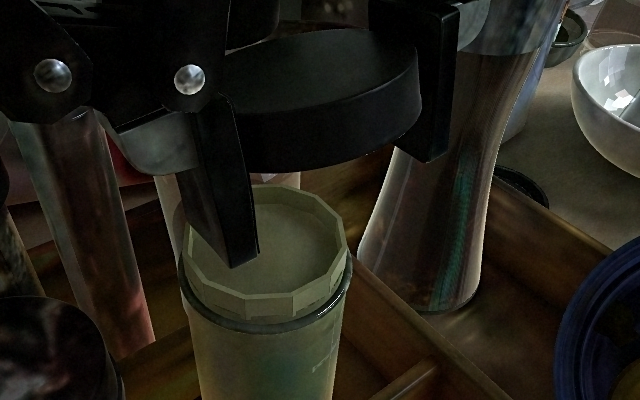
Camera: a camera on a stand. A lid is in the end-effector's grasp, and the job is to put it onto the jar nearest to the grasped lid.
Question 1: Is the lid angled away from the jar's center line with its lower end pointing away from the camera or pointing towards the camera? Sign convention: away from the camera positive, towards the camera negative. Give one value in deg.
-9

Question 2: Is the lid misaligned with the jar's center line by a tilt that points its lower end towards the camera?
Yes

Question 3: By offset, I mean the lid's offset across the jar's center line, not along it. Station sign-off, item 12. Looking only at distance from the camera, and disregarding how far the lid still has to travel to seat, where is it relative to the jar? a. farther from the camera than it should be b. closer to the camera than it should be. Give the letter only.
b

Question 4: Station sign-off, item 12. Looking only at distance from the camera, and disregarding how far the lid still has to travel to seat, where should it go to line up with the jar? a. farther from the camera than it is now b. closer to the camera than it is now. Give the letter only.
a
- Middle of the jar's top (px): [265, 235]
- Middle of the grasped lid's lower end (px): [308, 116]
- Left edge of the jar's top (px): [182, 234]
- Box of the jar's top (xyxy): [182, 183, 346, 299]
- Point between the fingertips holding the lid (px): [325, 196]
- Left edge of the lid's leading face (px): [198, 135]
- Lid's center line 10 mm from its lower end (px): [300, 73]
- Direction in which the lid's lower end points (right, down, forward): [0.16, 0.84, 0.52]
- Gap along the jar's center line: 37.9 mm
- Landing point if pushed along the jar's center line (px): [302, 237]
